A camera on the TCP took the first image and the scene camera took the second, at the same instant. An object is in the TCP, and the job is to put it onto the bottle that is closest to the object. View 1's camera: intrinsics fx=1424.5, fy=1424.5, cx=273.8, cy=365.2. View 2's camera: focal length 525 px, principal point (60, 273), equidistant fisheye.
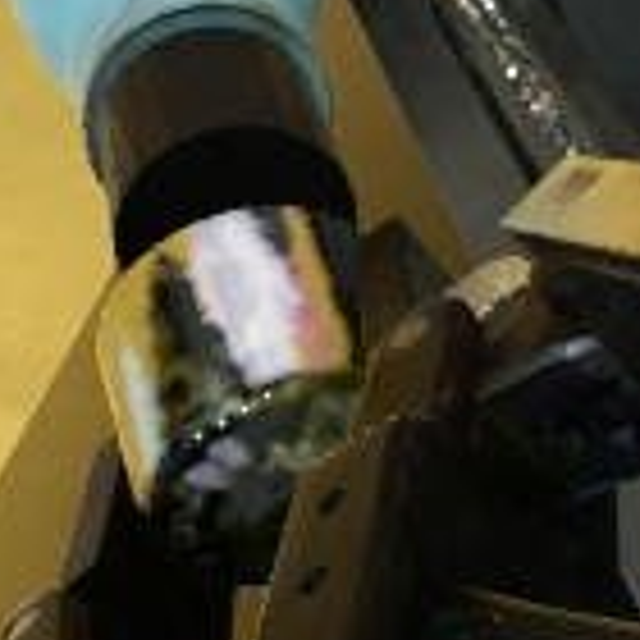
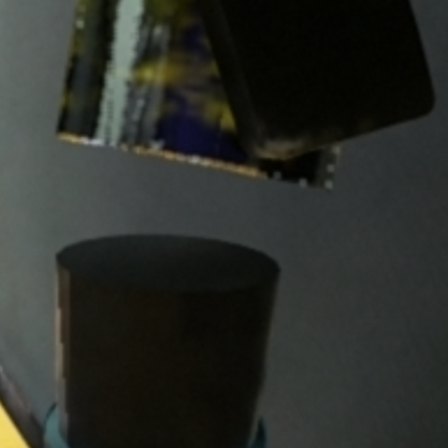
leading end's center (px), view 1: (245, 321)
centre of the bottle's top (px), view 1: (236, 234)
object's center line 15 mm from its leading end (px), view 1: (275, 405)
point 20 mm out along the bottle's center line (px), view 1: (260, 323)
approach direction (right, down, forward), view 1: [-0.17, -0.62, 0.76]
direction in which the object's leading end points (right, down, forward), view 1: [-0.26, -0.71, 0.66]
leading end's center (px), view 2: (194, 162)
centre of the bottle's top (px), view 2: (167, 255)
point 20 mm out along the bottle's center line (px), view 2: (171, 119)
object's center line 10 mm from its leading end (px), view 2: (206, 92)
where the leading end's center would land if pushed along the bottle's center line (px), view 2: (190, 261)
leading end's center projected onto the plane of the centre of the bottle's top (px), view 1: (229, 260)

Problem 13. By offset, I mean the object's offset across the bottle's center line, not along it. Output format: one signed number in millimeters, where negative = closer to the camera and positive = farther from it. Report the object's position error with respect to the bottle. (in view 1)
3.9

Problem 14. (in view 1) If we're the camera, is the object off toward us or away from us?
away from us

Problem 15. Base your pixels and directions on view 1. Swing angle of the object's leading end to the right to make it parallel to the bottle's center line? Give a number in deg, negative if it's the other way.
4

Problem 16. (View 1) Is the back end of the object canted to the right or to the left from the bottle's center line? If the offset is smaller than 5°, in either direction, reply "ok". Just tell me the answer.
ok

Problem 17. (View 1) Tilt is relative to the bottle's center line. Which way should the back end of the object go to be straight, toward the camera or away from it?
Toward the camera, by 8°.

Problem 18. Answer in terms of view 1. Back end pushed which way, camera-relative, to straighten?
Toward the camera.
